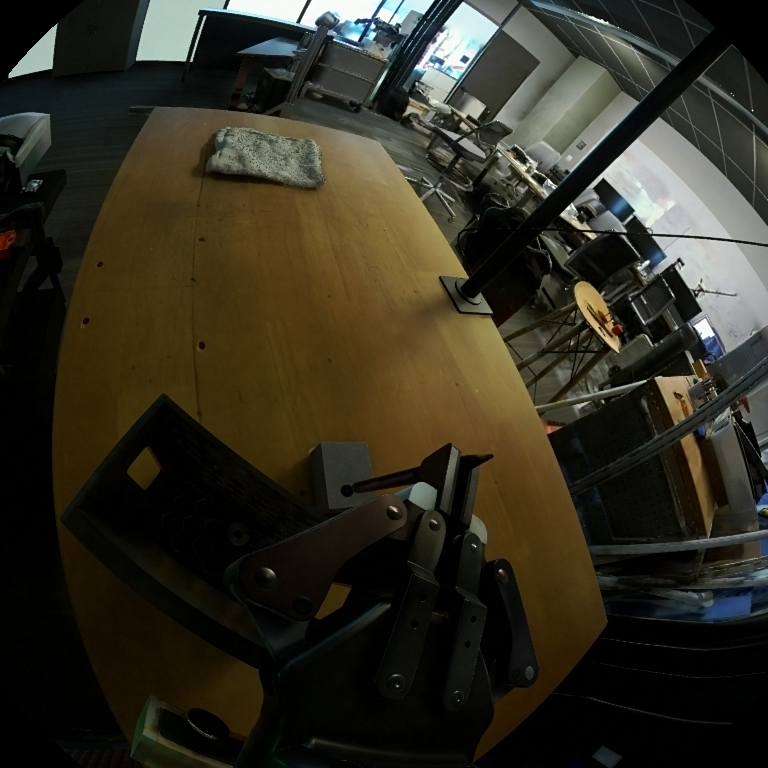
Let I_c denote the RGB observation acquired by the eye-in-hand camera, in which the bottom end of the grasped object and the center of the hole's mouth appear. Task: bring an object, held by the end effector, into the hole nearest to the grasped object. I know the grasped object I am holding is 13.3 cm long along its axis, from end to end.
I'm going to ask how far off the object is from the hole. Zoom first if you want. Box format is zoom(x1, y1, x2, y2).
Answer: zoom(300, 430, 400, 530)
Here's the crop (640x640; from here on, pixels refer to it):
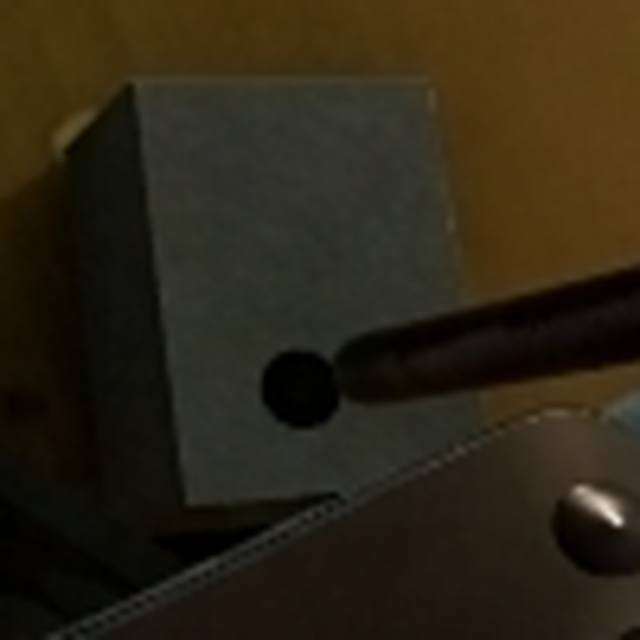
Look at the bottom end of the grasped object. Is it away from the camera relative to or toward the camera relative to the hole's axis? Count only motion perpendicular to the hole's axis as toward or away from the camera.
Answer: Toward
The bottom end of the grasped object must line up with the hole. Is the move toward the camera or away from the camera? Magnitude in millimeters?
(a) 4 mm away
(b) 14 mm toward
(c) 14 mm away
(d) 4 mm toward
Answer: a
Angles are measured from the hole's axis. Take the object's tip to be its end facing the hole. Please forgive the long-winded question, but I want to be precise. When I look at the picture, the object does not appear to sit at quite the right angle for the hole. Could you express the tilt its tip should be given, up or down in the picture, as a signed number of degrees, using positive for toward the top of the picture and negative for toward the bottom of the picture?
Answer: -6.6°
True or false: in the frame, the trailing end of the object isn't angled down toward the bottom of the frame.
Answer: False
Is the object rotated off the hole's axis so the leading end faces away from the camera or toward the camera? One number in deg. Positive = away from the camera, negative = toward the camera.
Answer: +2.2
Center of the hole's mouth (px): (301, 388)
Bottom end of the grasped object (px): (362, 370)
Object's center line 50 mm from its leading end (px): (579, 327)
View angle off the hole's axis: 24.1°
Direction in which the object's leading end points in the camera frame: [-0.48, 0.35, 0.81]
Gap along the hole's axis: 27 mm
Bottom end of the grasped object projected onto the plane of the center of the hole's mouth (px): (278, 412)
